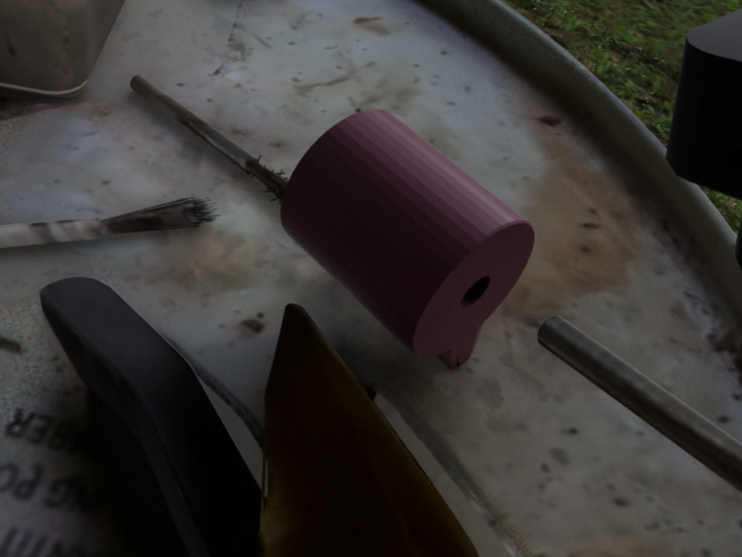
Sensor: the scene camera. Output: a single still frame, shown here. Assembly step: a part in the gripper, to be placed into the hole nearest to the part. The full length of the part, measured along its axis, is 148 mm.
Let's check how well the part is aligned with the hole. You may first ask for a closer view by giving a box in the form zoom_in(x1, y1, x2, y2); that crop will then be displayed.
zoom_in(420, 220, 690, 490)
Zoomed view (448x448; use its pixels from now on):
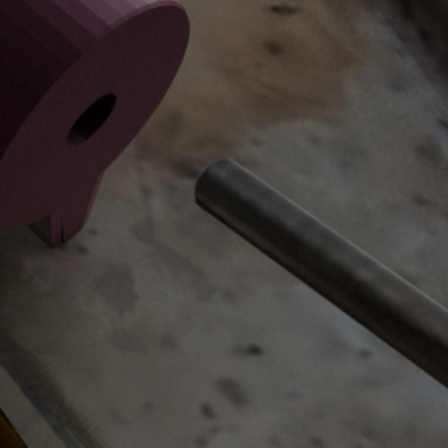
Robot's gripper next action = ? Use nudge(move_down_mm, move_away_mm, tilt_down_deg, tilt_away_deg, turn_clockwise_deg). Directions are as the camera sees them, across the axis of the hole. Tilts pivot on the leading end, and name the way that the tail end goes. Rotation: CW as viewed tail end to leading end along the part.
nudge(4.5, 6.3, 3, 9, 0)
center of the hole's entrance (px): [91, 120]
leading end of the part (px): [207, 176]
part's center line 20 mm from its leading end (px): [327, 268]
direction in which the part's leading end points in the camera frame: [-0.63, -0.54, 0.56]
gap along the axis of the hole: 20 mm
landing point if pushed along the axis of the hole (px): [100, 86]
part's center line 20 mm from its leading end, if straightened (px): [326, 277]
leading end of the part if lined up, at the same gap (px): [194, 209]
